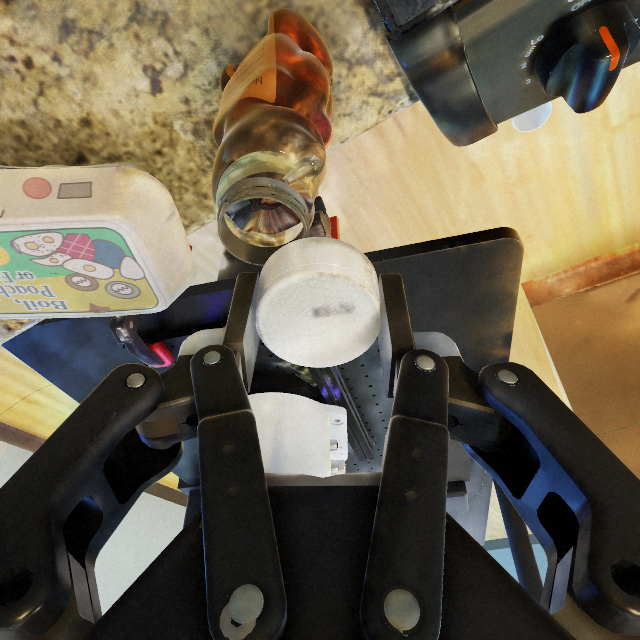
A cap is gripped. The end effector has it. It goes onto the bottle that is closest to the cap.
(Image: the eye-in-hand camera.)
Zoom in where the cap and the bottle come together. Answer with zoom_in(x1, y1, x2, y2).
zoom_in(180, 90, 500, 410)
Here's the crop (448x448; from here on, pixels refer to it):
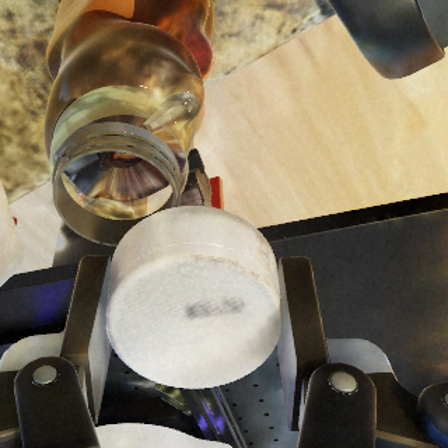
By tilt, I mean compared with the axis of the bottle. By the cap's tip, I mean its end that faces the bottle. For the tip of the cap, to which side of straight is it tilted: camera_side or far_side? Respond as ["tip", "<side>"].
["tip", "far_side"]
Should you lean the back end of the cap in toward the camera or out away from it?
away
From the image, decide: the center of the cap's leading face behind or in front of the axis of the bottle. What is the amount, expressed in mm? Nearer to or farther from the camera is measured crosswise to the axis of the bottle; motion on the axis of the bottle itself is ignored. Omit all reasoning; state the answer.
2 mm behind
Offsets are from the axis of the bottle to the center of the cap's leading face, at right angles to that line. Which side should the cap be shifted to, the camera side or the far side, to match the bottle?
The camera side, 2 mm.
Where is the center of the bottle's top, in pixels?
(115, 201)
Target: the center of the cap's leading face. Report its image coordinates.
(193, 278)
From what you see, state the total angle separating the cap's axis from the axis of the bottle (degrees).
10
